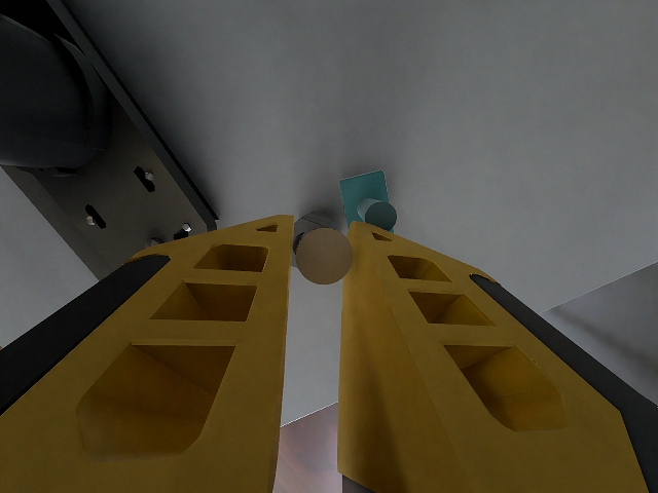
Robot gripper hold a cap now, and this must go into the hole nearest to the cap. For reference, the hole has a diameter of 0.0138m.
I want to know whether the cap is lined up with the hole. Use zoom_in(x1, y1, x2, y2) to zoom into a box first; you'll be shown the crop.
zoom_in(240, 190, 350, 300)
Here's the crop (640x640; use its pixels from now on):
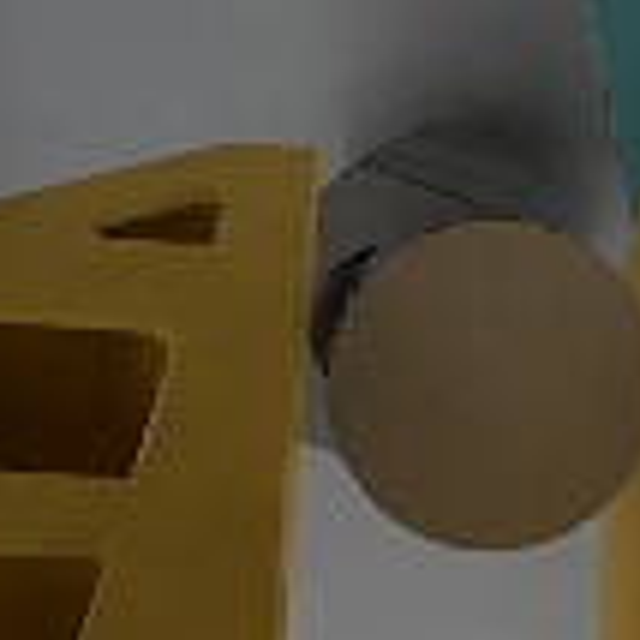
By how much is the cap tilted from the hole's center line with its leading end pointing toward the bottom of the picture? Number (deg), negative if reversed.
8.4
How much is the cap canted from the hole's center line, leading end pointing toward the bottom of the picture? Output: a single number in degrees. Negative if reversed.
8.4
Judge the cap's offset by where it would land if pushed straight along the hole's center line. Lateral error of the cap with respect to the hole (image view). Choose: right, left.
Right
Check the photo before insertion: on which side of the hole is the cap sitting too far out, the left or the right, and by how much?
The right, 3.1 mm
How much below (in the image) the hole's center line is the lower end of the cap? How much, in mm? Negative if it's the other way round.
-2.0
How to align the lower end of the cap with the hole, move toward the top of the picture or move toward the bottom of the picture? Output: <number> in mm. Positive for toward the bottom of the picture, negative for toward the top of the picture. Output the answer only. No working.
2.0
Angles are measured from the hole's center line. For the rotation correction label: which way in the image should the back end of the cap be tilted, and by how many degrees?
Left, 11.3°
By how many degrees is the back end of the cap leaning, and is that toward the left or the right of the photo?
11.3°, toward the right.
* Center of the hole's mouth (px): [392, 329]
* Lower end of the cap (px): [428, 311]
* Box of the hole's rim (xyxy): [307, 244, 478, 412]
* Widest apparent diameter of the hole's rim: 174 px
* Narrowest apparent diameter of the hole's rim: 166 px
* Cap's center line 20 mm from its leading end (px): [449, 335]
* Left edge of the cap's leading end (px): [346, 311]
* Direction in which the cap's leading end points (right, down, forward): [-0.14, -0.09, 0.99]
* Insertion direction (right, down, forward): [0.06, -0.23, 0.97]
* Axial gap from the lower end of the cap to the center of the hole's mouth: 2.0 mm
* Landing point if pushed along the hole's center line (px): [431, 305]
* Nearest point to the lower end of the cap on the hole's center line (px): [388, 336]
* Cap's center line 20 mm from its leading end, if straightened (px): [386, 381]
